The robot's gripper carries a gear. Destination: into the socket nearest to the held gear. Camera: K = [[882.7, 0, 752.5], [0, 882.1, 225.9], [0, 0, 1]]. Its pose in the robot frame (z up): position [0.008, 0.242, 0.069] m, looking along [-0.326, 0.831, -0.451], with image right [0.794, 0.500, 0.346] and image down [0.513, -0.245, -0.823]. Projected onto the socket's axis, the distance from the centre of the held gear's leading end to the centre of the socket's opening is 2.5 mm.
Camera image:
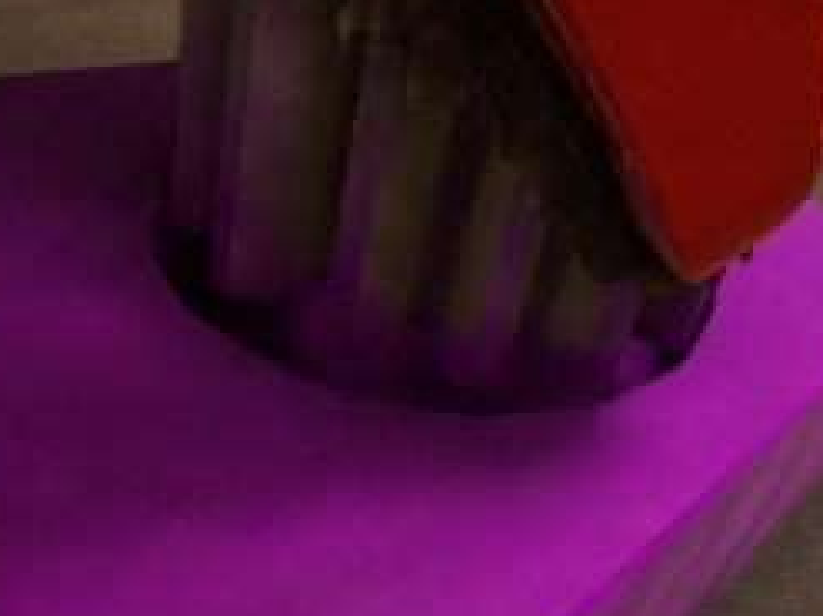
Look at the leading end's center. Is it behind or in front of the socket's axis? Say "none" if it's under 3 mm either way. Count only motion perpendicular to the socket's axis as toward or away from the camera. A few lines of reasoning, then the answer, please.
Leading end at (473, 214), socket at (463, 224)
Gap along the axis ≈ 2.5 mm
Pushed straight in, it lands at (467, 238)
Its miss has a component of 13.3 px toward the viewer
Scale that way ≈ 6.35 px/mm
Offset = 13.3 / 6.35 = 2.1 mm
Answer: none
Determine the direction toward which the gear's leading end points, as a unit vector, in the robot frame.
[-0.01, 0.00, -1.00]
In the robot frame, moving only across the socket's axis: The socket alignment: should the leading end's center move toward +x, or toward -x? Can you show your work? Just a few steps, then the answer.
Move to the right ≈ -0.6 mm, along [0.75, 0.66, 0.00]
Move away from the viewer ≈ 2.1 mm, along [-0.66, 0.75, 0.00]
x: -0.6 × 0.75 + 2.1 × -0.66 = -1.8 mm
Answer: -x
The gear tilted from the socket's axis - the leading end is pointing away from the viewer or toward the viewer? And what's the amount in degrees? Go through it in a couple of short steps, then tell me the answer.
If it were straight, the gear would be seen about 58° from end-on
It's seen about 58° from end-on
Its top leans 58 - 58 = 0°
Answer: 0 degrees
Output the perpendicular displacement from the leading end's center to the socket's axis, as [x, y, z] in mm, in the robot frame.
[-1.8, 1.2, 0.0]
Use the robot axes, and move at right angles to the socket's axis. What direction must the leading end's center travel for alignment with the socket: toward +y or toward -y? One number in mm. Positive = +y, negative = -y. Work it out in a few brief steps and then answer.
Move to the right ≈ -0.6 mm, along [0.75, 0.66, 0.00]
Move away from the viewer ≈ 2.1 mm, along [-0.66, 0.75, 0.00]
y: -0.6 × 0.66 + 2.1 × 0.75 = 1.2 mm
Answer: 1.2
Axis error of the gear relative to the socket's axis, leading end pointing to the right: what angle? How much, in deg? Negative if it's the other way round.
0
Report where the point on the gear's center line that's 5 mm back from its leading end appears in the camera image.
(486, 163)
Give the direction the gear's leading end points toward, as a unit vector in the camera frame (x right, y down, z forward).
[-0.35, 0.82, 0.45]
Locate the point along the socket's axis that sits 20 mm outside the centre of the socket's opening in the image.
(515, 8)
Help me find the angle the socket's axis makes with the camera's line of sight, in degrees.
58 degrees
